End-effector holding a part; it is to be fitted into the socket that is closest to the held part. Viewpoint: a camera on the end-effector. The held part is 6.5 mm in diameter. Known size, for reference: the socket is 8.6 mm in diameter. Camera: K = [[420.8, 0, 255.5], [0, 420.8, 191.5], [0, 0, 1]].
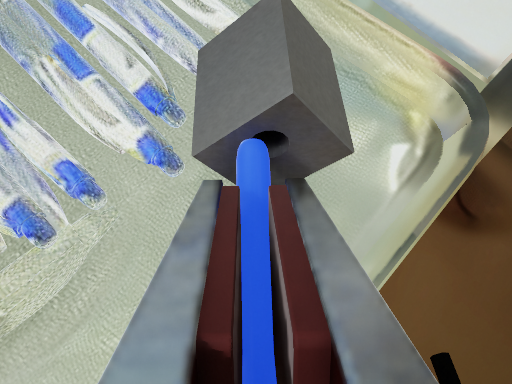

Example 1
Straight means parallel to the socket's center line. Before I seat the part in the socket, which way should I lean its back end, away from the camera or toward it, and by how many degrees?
Toward the camera, by 12 degrees.

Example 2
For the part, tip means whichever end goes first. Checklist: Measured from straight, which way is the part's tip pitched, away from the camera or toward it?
The tip is pitched 12° toward the camera.

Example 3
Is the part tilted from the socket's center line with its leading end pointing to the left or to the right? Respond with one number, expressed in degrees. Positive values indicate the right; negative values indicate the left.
1

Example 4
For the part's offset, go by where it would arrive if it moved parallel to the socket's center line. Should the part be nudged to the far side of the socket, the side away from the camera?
Yes

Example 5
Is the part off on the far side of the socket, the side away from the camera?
No

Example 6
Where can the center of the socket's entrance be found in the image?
[269, 144]

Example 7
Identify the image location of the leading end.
[252, 142]

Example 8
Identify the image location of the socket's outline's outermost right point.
[289, 143]

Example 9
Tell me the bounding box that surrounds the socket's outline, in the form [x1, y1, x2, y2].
[248, 130, 289, 158]

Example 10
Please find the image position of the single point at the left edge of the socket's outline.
[248, 146]

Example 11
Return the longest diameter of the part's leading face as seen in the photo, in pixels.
29 px

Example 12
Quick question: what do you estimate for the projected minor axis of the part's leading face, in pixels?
14 px

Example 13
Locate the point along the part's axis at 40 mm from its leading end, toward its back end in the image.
[258, 359]

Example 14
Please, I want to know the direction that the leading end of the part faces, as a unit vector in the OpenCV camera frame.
[-0.03, -0.92, 0.40]

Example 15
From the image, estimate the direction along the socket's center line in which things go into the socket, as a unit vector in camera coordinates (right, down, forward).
[-0.04, -0.81, 0.58]

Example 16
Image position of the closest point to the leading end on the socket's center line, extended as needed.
[269, 153]

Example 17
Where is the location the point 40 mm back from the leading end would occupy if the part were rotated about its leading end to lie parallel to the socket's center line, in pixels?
[262, 350]

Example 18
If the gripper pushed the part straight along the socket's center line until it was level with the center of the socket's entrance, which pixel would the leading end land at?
[252, 133]
